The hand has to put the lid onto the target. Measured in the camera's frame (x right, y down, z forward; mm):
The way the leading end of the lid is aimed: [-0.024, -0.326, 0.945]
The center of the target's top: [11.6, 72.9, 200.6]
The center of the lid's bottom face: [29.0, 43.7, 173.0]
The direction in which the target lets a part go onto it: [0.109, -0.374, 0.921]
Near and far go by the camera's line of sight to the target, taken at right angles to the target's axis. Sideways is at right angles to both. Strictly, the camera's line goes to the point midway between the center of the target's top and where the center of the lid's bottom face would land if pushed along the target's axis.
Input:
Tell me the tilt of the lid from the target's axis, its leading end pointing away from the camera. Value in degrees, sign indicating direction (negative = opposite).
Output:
3

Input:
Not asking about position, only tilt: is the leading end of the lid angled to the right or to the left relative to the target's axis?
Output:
left

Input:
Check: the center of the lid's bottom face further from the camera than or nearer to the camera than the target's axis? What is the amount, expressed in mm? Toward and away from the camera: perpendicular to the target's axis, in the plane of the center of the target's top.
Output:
nearer, 36.8 mm

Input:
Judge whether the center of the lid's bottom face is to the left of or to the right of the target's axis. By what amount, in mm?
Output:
right, 20.0 mm
